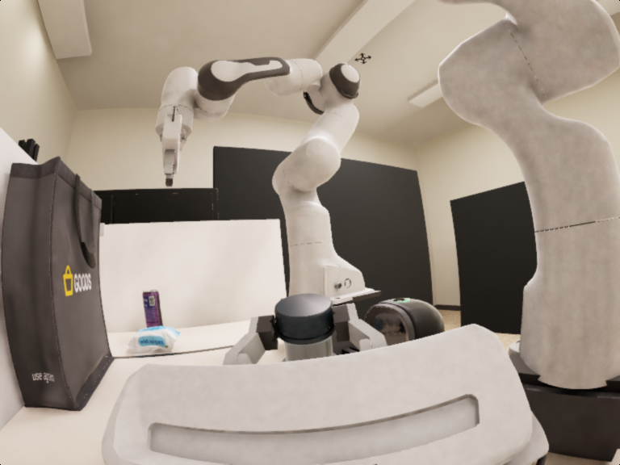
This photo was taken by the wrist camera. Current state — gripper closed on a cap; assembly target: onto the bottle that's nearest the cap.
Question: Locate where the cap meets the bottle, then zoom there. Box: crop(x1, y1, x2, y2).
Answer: crop(240, 280, 340, 380)
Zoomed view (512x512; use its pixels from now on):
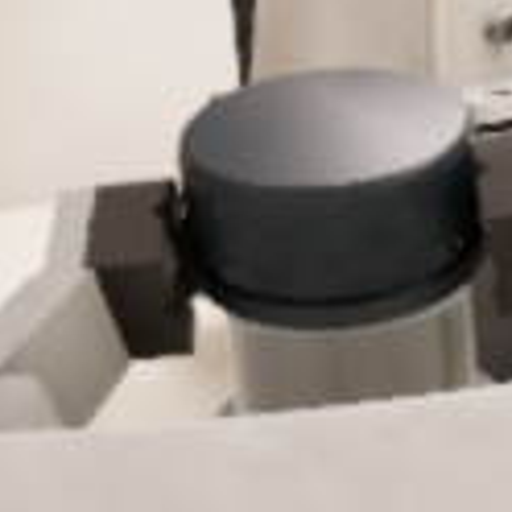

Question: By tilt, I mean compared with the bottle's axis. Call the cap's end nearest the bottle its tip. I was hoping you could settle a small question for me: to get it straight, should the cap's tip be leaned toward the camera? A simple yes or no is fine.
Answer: Yes
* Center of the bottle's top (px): [346, 295]
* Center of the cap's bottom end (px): [338, 250]
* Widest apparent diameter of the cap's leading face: 296 px
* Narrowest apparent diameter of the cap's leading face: 144 px
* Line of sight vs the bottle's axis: 73°
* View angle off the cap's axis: 60°
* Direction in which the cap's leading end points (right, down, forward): [0.09, 0.98, 0.16]
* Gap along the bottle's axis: 6.4 mm
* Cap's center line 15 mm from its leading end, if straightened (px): [327, 141]
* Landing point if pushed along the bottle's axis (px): [343, 296]
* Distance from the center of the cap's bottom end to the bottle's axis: 0.5 mm
